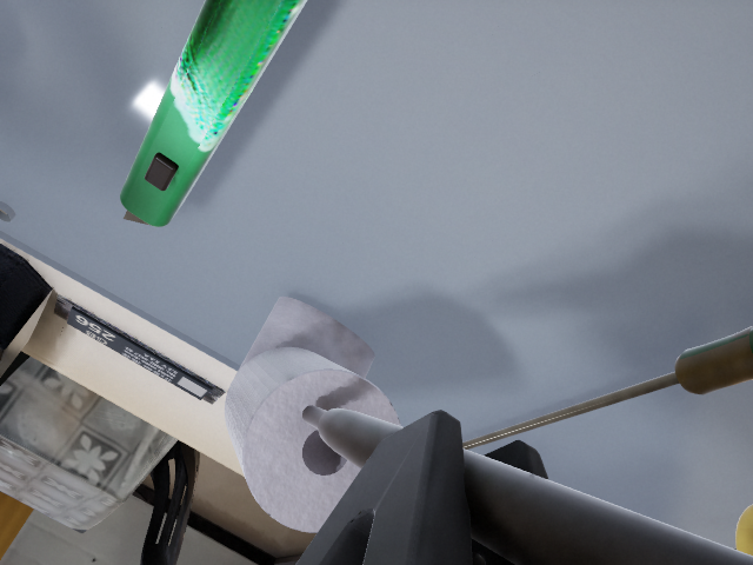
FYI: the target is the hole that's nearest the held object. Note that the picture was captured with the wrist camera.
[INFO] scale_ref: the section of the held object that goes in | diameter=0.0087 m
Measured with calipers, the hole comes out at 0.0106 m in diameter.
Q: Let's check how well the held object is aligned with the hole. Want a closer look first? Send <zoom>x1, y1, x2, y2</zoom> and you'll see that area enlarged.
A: <zoom>240, 300, 460, 520</zoom>
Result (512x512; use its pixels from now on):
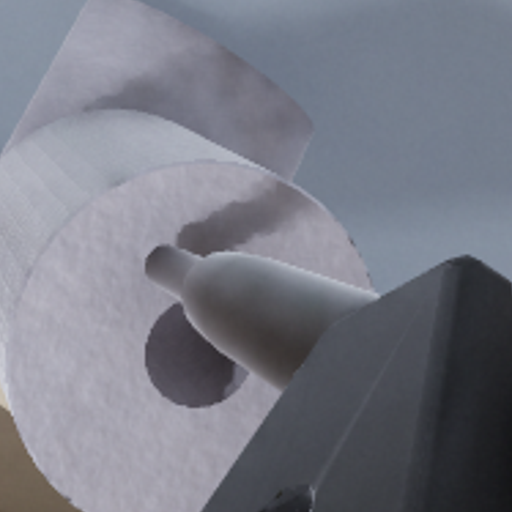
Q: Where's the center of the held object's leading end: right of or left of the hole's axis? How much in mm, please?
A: left, 3.9 mm
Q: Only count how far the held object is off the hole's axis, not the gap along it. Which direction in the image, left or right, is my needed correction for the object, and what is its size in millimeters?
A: Right, 3.9 mm
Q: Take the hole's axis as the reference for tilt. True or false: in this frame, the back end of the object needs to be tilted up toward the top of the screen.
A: False
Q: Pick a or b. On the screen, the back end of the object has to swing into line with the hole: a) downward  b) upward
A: a
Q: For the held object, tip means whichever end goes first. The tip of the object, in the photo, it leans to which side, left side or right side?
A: left
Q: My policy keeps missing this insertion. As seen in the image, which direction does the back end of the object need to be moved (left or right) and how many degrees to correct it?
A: Left, 5 degrees
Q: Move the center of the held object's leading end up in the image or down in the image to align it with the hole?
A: down
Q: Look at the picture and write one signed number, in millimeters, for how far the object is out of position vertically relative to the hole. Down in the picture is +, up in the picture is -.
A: -8.9 mm
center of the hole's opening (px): [200, 351]
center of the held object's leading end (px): [165, 266]
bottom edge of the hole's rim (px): [200, 408]
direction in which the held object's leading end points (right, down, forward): [-0.35, 0.04, 0.94]
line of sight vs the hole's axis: 17 degrees
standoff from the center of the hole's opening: 3.1 mm
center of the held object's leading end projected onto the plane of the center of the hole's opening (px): [159, 260]
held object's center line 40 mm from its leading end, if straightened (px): [266, 363]
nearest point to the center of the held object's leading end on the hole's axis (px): [206, 359]
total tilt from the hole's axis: 6 degrees
